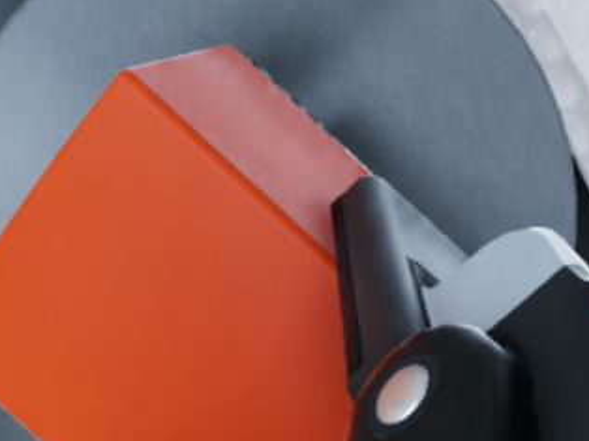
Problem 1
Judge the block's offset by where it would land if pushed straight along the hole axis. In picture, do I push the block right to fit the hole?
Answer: Yes
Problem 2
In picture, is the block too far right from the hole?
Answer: No
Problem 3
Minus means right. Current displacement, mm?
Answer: 0.7 mm
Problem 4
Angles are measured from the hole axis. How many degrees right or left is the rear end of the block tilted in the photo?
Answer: 9° left.
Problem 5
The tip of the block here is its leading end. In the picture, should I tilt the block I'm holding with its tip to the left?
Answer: Yes
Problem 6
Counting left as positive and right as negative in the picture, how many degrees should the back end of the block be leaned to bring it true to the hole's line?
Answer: -9°
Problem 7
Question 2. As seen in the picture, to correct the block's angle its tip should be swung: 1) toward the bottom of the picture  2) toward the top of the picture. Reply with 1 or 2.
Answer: 1
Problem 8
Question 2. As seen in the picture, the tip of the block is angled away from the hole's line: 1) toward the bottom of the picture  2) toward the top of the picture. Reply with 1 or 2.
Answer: 2
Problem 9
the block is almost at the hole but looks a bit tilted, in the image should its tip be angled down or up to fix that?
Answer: its tip should be angled down.
